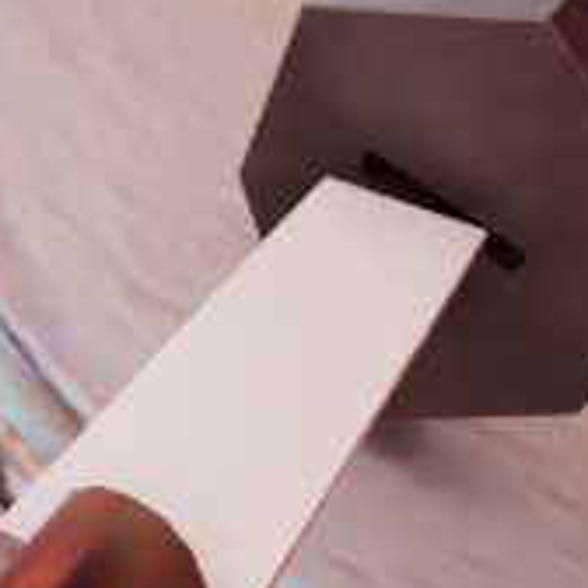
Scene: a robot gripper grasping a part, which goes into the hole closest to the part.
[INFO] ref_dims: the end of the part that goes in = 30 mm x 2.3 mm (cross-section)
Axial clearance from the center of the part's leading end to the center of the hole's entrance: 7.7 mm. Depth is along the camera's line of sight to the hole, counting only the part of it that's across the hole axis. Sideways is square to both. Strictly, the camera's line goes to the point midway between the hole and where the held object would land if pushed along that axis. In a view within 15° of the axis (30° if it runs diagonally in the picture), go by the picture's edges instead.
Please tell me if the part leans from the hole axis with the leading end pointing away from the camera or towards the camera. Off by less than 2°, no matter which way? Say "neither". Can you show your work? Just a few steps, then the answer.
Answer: Leading end at [403, 207]
50 mm back along its center line: [280, 369]
If it were straight, that would be at [246, 377]
The difference has a component of 27.0 px towards the camera
At about 4.36 px/mm, that's 27.0 / 4.36 = 6.2 mm
Its rear end leans asin(6.2 / 50) = 7° that way, so its leading end points away from the camera
Answer: Away
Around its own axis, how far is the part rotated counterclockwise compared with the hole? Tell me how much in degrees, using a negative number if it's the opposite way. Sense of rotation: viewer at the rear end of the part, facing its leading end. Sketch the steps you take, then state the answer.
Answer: Across its leading end, its midline runs from [324, 180] to [487, 236]
Matched to the hole, that would run from [330, 162] to [479, 254]
So it's rolled about 15° counterclockwise
Answer: 15
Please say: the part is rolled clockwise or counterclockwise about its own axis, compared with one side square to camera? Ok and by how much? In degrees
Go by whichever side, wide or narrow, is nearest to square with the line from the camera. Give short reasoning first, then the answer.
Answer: Across its leading end, its midline runs from [324, 180] to [487, 236]
Square to the camera, that would run from [334, 155] to [474, 261]
So it's rolled about 22° counterclockwise
Answer: 22° counterclockwise
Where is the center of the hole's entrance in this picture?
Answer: [439, 210]
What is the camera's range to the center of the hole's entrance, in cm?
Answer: 21.1 cm
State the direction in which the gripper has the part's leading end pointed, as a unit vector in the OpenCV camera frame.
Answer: [0.49, -0.36, 0.79]
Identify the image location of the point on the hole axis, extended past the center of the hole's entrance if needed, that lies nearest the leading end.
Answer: [421, 232]
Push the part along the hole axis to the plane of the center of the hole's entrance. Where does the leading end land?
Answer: [422, 186]
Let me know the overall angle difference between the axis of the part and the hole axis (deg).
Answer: 8
